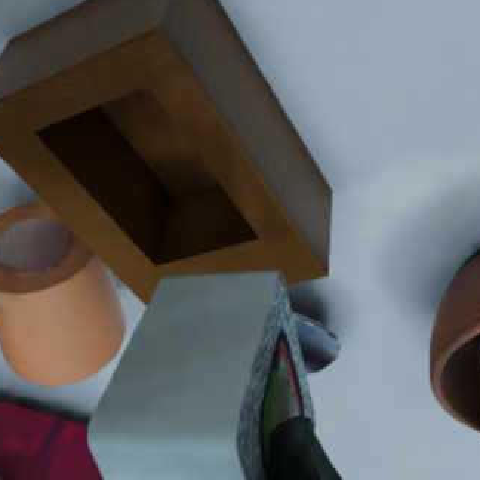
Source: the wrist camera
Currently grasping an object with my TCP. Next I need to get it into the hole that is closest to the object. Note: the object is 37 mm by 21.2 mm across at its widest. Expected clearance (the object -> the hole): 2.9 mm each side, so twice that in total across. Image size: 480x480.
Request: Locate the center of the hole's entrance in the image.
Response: (151, 187)
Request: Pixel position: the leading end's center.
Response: (244, 347)
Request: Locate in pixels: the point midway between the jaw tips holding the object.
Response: (219, 437)
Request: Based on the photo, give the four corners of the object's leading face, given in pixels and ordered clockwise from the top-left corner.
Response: (165, 271), (281, 264), (316, 418), (212, 416)
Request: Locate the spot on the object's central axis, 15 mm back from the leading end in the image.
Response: (225, 408)
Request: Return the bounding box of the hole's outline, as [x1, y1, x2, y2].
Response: [33, 85, 260, 266]
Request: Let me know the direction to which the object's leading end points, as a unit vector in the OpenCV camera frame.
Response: [0.24, -0.52, 0.82]
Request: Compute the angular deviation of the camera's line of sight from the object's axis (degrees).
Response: 44
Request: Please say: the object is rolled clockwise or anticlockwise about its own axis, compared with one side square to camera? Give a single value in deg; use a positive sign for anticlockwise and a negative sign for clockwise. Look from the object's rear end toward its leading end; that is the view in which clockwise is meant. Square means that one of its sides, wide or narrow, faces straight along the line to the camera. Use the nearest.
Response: 25
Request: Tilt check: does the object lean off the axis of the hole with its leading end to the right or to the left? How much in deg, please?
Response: 7° right
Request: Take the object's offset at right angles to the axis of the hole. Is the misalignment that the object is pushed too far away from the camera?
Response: Yes
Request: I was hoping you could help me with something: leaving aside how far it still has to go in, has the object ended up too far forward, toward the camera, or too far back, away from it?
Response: back
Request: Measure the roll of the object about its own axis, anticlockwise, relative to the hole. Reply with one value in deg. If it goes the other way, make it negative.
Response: -14
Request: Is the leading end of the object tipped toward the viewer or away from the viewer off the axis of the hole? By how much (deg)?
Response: 13° away
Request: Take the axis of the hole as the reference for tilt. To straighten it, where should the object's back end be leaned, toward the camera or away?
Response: It should be leaned away from the camera.
